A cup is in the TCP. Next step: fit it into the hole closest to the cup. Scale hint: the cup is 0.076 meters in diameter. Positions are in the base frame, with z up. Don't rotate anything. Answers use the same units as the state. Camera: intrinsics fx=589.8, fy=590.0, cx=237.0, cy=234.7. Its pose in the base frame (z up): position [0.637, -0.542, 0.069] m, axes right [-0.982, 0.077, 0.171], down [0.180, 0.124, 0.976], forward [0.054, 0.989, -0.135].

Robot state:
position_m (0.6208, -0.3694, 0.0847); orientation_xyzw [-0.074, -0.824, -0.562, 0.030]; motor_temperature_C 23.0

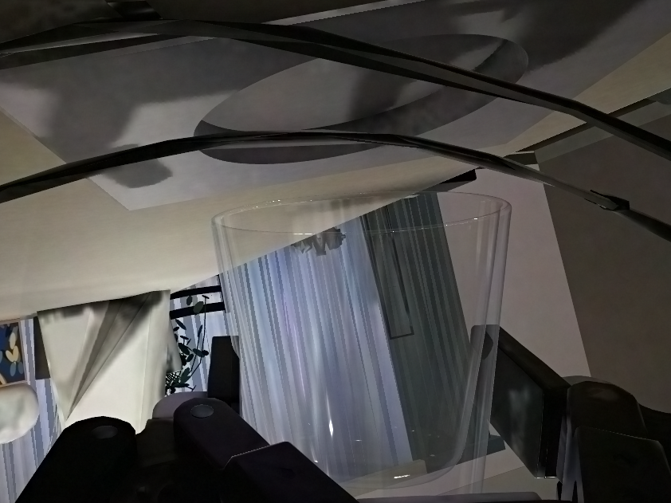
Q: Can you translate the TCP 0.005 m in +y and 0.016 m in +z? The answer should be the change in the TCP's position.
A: (0.0000, 0.0050, 0.0160)
